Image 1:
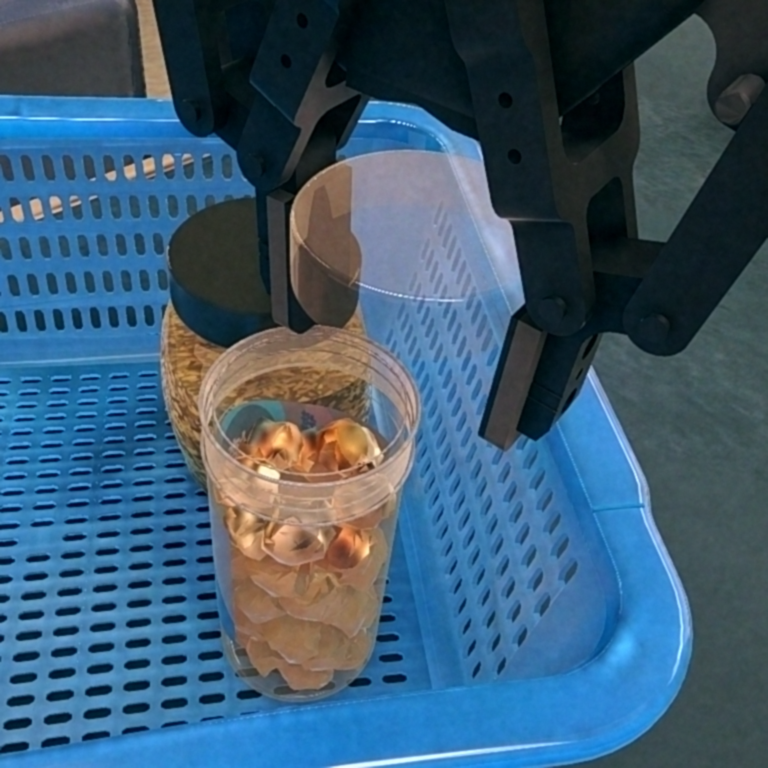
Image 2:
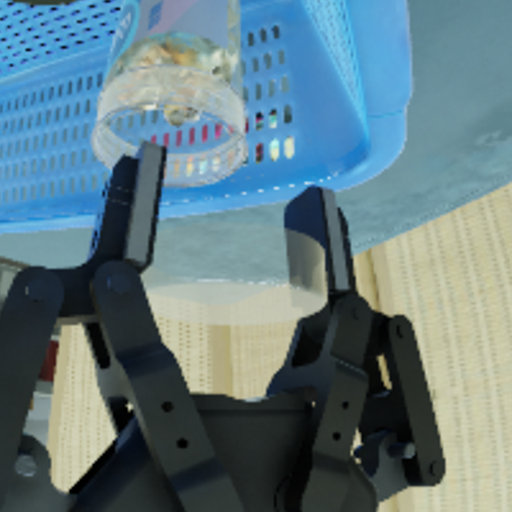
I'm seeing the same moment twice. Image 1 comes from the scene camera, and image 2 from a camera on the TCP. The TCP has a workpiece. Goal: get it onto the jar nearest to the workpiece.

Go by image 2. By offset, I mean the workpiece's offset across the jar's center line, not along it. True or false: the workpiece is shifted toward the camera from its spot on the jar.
True

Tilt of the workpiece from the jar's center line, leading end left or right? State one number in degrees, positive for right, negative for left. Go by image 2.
2

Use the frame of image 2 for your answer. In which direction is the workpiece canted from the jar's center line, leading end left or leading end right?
right
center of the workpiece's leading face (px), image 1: [417, 274]
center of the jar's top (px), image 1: [311, 398]
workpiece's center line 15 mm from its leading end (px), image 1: [423, 216]
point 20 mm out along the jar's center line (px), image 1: [314, 338]
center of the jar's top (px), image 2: [168, 151]
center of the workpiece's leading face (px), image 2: [231, 259]
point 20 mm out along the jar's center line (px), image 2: [165, 203]
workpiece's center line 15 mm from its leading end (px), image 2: [230, 307]
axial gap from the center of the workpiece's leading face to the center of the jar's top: 40 mm
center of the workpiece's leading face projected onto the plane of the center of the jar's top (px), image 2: [229, 144]
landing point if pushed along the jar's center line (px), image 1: [397, 401]

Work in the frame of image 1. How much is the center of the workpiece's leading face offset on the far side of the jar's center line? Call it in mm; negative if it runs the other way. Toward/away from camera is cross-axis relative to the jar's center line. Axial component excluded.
2

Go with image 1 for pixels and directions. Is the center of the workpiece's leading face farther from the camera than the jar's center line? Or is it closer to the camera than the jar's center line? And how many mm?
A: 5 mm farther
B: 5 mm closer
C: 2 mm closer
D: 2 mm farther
D
